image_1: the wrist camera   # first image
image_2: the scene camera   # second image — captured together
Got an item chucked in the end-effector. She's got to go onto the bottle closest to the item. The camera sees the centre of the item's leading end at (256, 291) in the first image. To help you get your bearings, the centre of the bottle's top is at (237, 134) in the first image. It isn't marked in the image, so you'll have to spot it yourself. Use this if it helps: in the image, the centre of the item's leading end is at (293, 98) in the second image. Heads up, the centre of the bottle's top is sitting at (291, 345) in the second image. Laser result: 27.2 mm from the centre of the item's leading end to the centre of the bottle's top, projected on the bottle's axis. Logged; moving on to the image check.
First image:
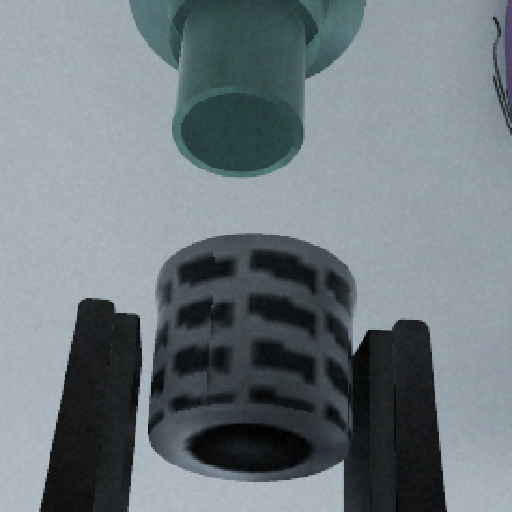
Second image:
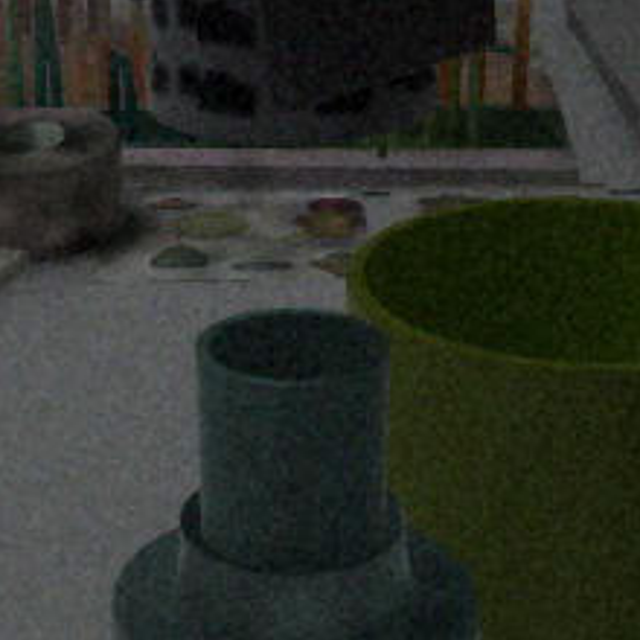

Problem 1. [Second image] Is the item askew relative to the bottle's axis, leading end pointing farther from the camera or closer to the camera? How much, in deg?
Farther, 1°

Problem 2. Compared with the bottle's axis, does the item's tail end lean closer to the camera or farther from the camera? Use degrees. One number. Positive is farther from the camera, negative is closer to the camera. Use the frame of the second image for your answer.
-1

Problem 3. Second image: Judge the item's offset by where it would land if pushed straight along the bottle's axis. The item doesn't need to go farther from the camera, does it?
Yes, it does.

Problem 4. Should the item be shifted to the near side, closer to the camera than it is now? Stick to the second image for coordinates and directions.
No

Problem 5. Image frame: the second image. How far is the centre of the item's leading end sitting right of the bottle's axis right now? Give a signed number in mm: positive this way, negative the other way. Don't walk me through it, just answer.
0
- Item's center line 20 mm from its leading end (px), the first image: (250, 425)
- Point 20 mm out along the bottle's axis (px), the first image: (230, 240)
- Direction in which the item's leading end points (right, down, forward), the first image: [0.05, -0.85, 0.52]
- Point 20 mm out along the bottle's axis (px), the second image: (290, 158)
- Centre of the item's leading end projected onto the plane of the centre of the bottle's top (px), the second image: (294, 361)
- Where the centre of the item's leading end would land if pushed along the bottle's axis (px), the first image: (262, 143)
